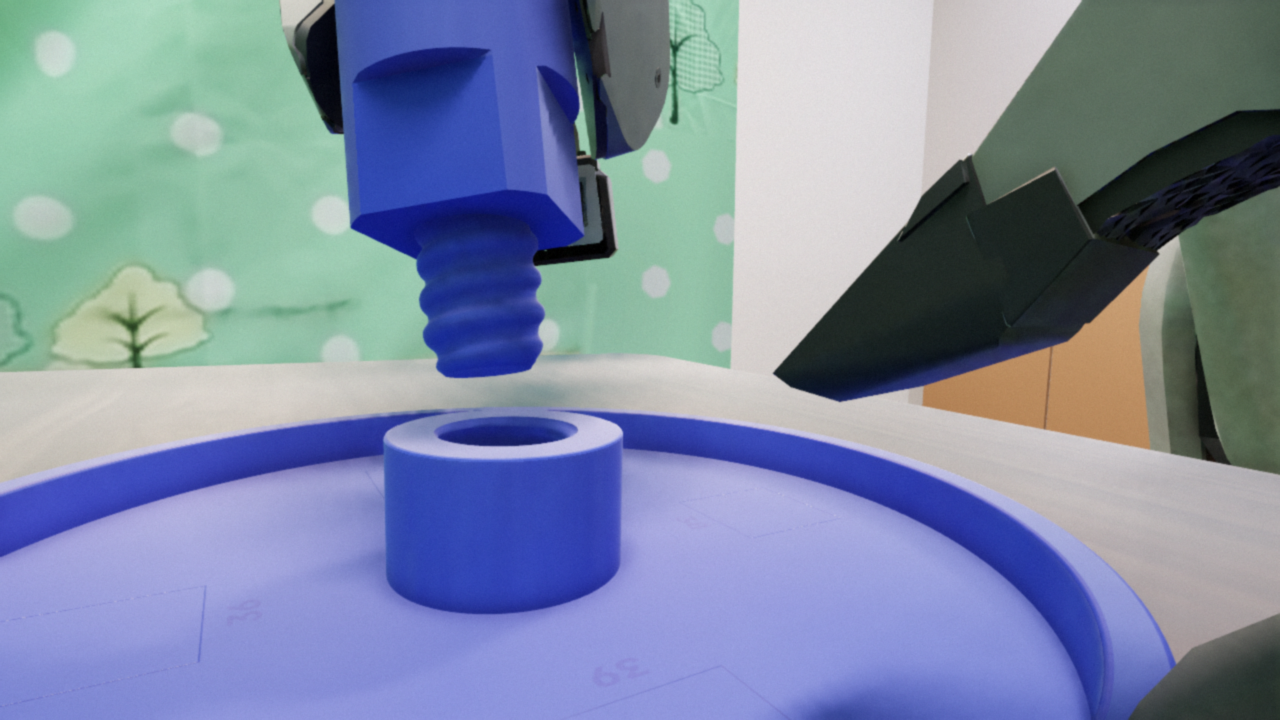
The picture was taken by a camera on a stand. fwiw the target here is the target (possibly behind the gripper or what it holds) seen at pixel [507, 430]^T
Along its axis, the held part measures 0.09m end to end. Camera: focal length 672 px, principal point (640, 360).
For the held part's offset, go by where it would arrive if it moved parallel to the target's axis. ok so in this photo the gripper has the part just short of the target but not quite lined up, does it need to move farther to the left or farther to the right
farther to the right
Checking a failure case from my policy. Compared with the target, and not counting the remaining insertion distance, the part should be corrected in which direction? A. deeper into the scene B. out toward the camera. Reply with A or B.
A
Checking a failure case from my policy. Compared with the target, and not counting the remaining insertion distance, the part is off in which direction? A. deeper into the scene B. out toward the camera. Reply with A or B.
B
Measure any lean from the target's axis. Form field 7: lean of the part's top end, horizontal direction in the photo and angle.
Left, 5°
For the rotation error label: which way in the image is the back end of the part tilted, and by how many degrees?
Left, 5°
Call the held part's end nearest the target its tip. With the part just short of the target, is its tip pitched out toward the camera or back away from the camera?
Out toward the camera
